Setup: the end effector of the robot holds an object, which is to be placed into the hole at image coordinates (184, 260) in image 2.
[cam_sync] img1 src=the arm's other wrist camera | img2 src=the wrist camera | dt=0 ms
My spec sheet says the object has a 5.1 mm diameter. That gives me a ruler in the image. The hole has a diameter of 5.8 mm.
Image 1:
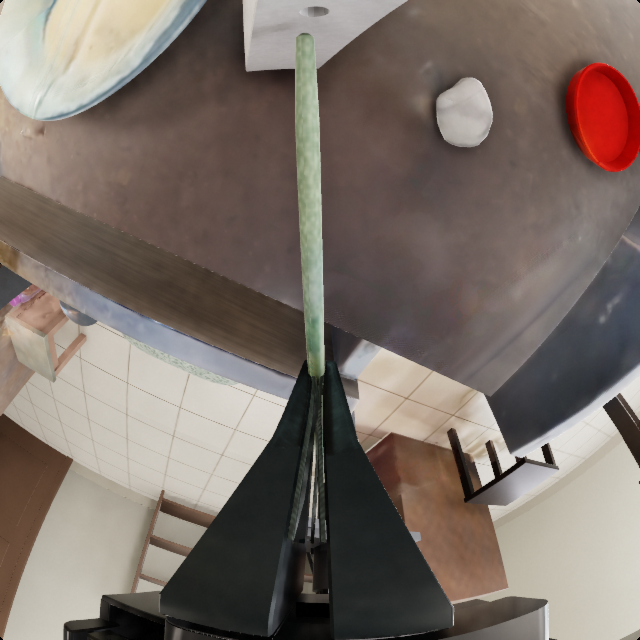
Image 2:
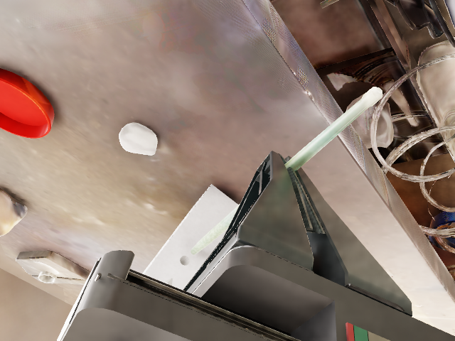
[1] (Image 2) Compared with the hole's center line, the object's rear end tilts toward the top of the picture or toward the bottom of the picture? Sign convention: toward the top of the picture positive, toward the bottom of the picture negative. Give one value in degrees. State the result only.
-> -0.8

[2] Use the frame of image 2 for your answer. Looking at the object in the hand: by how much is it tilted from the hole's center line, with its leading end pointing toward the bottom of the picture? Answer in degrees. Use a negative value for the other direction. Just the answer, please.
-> -0.8

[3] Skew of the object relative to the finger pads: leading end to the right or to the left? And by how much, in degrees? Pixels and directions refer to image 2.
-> 0.0 degrees

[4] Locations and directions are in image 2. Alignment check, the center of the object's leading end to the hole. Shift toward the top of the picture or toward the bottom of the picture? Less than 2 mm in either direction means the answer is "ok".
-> Down

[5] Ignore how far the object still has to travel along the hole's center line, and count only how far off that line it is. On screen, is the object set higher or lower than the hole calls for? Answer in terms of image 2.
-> higher

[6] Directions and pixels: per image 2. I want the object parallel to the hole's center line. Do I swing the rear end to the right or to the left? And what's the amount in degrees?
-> Left, 1.1 degrees

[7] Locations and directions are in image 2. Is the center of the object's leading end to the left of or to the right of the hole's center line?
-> Right

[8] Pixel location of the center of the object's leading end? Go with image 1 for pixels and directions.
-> (304, 34)

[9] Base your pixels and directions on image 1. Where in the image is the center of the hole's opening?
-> (314, 11)

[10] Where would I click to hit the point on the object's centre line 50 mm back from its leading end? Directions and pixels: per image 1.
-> (311, 243)

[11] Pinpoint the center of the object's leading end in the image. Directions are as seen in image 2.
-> (193, 251)

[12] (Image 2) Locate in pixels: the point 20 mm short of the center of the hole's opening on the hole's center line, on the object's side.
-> (195, 250)

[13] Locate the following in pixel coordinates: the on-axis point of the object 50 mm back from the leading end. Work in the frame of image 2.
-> (226, 222)

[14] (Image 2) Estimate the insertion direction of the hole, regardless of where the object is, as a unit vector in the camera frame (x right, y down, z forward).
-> [-0.38, 0.45, 0.81]

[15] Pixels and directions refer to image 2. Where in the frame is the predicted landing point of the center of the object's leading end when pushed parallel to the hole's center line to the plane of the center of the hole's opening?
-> (191, 253)

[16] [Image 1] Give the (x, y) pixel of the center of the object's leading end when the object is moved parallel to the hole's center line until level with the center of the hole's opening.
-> (304, 21)

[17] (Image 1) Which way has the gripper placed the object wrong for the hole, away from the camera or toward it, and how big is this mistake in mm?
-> Away from the camera, 5.7 mm.

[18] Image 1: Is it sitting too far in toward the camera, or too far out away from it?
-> Too far out away from it
